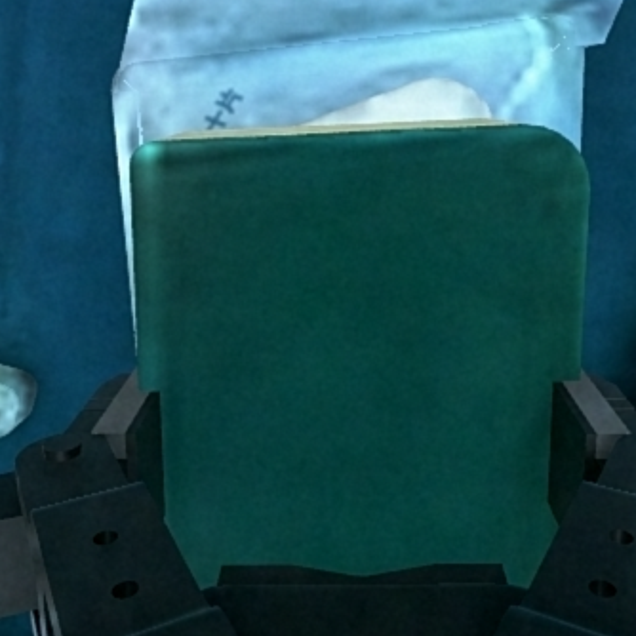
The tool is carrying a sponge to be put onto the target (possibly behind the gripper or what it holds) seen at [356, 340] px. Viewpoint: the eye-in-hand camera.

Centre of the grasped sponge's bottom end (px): (351, 370)
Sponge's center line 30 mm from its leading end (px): (359, 429)
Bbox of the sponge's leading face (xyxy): [164, 119, 531, 601]
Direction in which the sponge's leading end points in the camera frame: [-0.07, -0.17, 0.98]
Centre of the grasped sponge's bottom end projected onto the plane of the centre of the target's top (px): (357, 342)

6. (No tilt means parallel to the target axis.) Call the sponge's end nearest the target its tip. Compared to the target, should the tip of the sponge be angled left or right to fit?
Right.

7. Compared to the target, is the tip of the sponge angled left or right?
Left.

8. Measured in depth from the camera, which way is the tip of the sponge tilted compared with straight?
Away from the camera

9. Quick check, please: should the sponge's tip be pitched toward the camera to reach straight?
Yes
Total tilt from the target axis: 7 degrees
